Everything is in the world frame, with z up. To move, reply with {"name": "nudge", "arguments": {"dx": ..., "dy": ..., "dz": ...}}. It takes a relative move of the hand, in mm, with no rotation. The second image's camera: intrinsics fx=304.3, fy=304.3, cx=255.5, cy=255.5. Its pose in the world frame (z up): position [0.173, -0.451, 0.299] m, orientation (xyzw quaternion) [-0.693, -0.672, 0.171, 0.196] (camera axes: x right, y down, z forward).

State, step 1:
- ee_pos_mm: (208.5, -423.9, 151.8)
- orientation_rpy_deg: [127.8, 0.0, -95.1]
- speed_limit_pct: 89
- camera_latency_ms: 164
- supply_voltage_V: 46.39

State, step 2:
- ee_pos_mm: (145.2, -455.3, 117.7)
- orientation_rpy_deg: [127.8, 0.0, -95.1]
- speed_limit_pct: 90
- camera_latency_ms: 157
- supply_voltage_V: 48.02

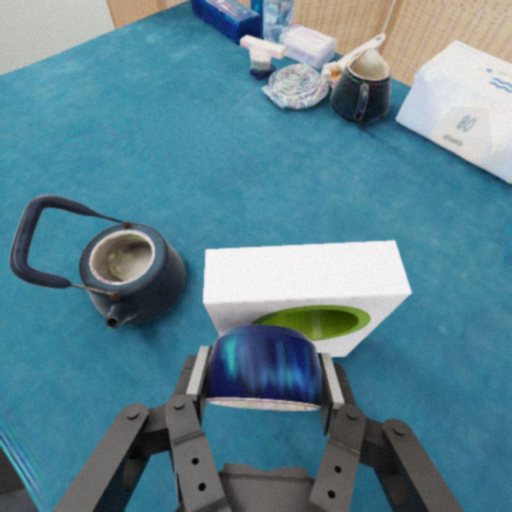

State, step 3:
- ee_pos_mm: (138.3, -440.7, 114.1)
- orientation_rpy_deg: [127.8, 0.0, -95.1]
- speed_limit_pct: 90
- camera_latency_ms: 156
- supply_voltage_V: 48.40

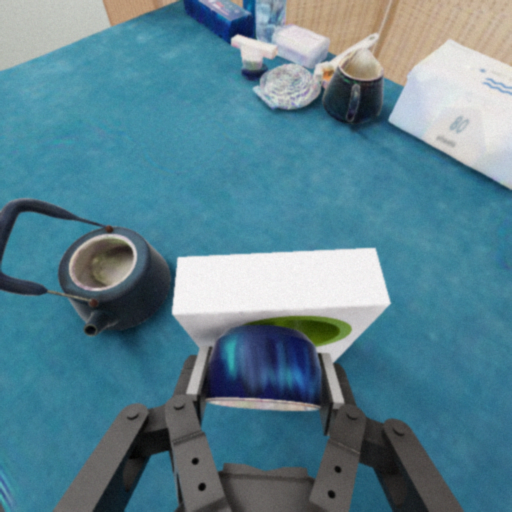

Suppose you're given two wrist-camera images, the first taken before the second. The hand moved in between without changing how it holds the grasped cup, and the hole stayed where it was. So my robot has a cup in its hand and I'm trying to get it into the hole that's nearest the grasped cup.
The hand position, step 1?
(208.5, -423.9, 151.8)
